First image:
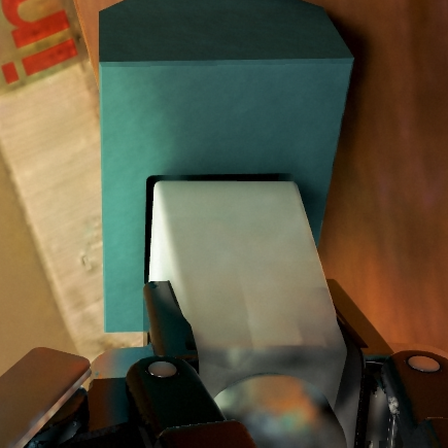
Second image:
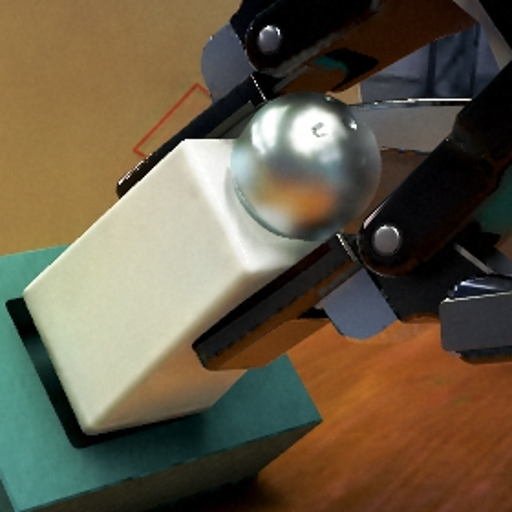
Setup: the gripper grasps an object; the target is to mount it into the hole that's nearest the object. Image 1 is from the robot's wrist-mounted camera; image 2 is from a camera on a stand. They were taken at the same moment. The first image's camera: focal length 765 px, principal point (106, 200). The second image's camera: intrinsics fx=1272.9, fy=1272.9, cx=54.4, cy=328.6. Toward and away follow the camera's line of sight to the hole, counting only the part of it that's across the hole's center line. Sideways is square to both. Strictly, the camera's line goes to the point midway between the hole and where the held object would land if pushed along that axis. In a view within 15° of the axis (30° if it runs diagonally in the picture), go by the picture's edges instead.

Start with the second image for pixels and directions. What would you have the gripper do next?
Swing the object's tail end 3° to the left and 4° nearer to the camera, pivoting on its leading end. Move the object 0.6 mm to the left. Then slide it straight in.

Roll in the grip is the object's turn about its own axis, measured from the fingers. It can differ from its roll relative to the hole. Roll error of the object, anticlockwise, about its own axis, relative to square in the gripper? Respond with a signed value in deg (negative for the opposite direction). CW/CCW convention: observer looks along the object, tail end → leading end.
-1
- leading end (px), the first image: (219, 238)
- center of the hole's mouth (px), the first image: (215, 232)
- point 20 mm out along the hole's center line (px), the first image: (226, 285)
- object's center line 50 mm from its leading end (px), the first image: (255, 379)
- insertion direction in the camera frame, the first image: [-0.01, -0.58, 0.81]
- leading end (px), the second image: (114, 353)
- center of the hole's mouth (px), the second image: (107, 357)
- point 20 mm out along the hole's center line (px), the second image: (149, 310)
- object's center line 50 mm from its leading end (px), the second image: (249, 220)
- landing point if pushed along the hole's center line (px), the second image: (109, 359)
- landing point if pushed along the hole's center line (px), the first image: (217, 232)

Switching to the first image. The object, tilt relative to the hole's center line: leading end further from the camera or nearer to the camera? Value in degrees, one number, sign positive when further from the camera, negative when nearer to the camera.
4

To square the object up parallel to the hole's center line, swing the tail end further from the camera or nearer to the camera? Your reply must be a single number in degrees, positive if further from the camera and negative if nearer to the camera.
4
